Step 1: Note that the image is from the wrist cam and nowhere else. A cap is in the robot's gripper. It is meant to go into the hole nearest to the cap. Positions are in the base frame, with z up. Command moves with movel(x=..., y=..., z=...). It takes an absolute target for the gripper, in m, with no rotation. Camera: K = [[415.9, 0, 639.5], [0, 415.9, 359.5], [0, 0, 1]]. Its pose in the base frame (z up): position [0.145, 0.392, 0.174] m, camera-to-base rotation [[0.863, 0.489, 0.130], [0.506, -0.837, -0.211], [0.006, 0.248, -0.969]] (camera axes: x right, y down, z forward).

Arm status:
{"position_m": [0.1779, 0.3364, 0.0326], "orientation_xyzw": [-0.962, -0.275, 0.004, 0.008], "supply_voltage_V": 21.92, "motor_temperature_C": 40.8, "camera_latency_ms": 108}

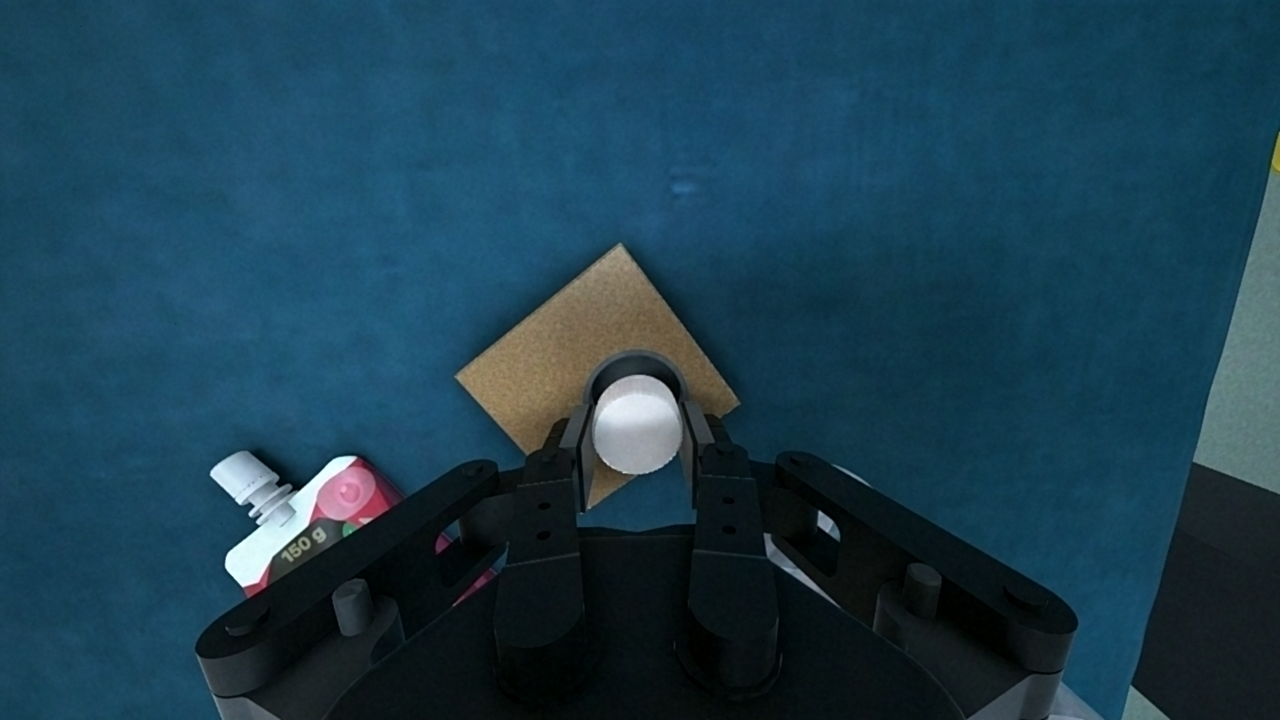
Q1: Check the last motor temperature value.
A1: 40.8 C
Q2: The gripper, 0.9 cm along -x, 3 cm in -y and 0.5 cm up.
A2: movel(x=0.1689, y=0.3064, z=0.0376)
